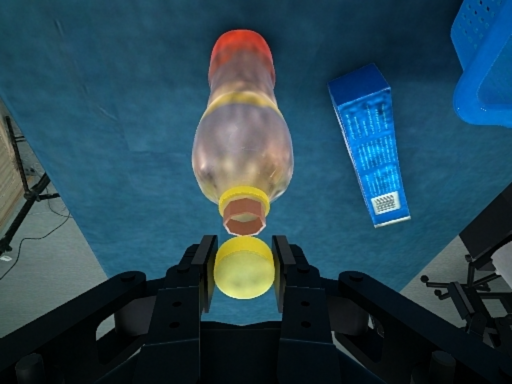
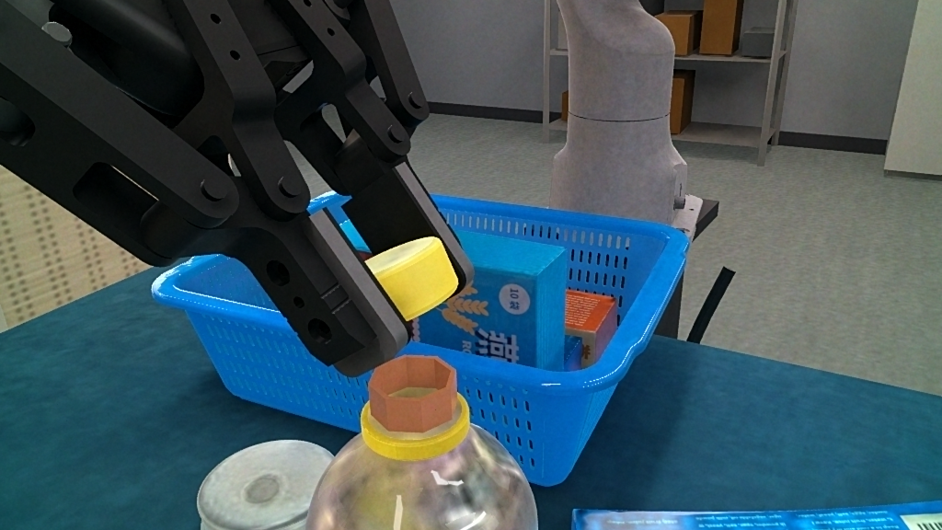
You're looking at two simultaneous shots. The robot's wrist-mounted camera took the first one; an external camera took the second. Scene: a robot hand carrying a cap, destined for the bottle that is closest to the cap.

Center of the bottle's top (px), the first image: (244, 225)
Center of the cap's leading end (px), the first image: (244, 259)
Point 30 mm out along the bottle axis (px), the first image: (245, 274)
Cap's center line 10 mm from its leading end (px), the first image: (244, 271)
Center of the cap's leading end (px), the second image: (407, 307)
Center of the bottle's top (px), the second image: (412, 376)
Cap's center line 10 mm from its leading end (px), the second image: (391, 272)
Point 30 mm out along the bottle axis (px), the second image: (405, 275)
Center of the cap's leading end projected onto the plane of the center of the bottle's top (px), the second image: (412, 377)
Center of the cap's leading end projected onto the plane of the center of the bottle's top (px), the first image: (243, 225)
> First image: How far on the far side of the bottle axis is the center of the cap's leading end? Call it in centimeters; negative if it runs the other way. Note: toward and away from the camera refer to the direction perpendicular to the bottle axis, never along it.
+0.03
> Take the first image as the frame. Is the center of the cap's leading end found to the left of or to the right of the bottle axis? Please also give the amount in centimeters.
Left, 0.04 cm
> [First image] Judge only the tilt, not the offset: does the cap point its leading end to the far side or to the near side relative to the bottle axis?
Far side
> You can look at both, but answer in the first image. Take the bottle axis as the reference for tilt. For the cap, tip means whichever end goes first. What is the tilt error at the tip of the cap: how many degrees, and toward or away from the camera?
24° away from the camera
